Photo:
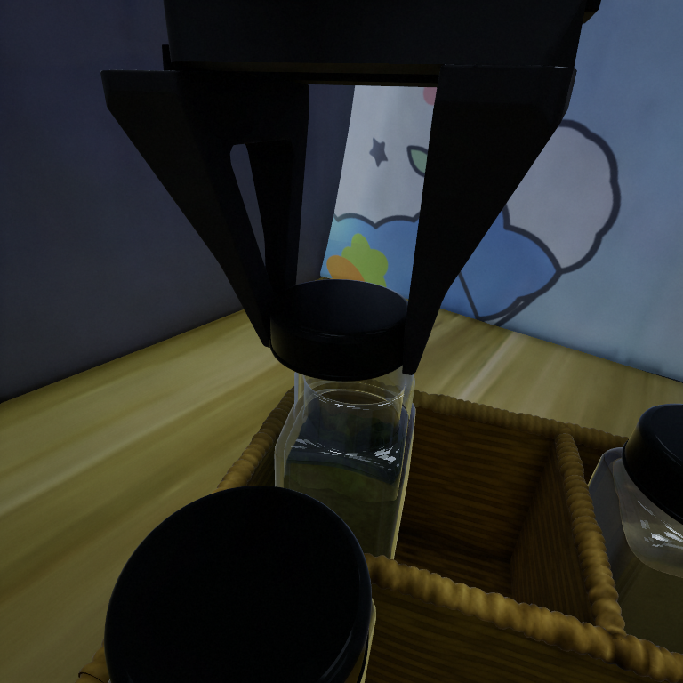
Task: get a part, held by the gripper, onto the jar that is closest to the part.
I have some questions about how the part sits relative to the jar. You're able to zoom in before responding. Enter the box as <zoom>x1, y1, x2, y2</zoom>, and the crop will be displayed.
<zoom>230, 250, 490, 510</zoom>
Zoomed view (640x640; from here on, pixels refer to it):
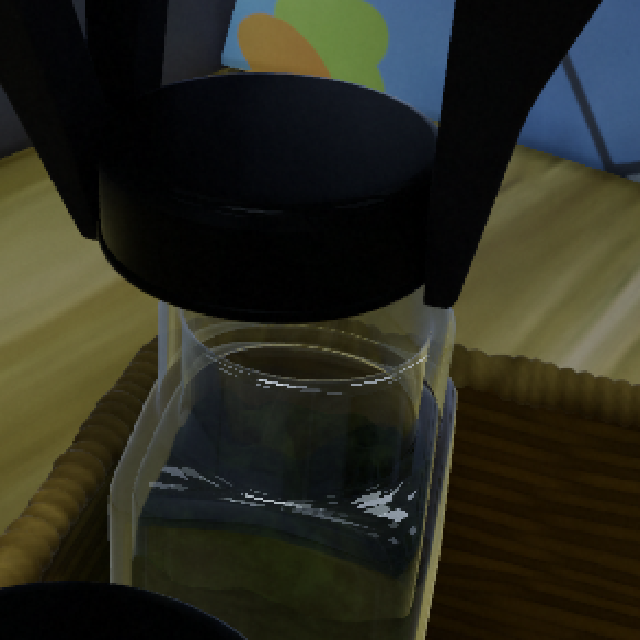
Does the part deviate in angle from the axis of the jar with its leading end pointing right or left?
Right
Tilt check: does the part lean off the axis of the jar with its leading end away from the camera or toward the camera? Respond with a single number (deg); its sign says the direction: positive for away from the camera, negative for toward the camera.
0.8
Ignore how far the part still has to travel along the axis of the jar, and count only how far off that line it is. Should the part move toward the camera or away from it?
toward
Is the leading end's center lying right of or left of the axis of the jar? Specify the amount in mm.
Left, 5 mm
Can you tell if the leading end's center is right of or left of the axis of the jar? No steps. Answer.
Left
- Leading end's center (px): (271, 228)
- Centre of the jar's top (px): (309, 300)
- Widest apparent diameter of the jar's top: 297 px
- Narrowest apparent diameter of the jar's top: 158 px
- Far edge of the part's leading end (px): (280, 156)
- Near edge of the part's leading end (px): (259, 325)
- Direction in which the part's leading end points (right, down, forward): [-0.04, 0.88, 0.48]
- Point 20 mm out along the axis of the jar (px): (323, 156)
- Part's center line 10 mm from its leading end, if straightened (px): (277, 156)
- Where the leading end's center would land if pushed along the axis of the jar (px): (267, 281)
